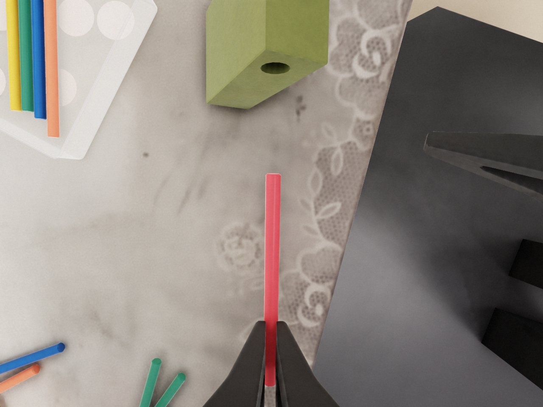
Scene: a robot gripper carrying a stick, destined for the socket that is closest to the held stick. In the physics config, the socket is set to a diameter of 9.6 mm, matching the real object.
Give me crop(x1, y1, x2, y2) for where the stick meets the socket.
crop(210, 0, 480, 270)
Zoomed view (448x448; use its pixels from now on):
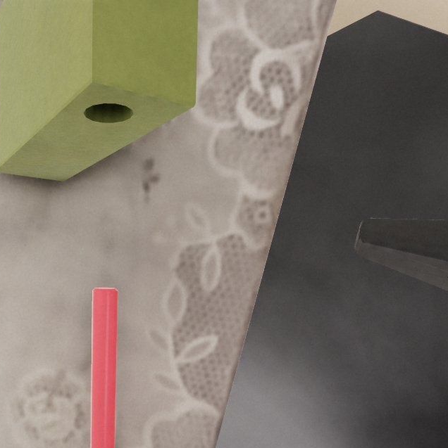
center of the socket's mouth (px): (108, 113)
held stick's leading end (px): (105, 288)
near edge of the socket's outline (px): (108, 103)
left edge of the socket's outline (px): (83, 113)
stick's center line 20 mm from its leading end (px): (103, 389)
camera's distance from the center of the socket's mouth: 10.3 cm
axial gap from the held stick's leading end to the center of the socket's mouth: 33.6 mm
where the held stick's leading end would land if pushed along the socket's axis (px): (107, 106)

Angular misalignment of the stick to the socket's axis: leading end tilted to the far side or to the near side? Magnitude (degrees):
6 degrees to the near side

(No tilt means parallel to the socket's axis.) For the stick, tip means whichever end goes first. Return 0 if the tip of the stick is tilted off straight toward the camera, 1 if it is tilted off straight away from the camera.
0

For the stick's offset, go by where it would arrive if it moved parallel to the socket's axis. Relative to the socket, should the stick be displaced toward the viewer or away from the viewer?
Away from the viewer

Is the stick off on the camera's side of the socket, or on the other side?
the camera's side
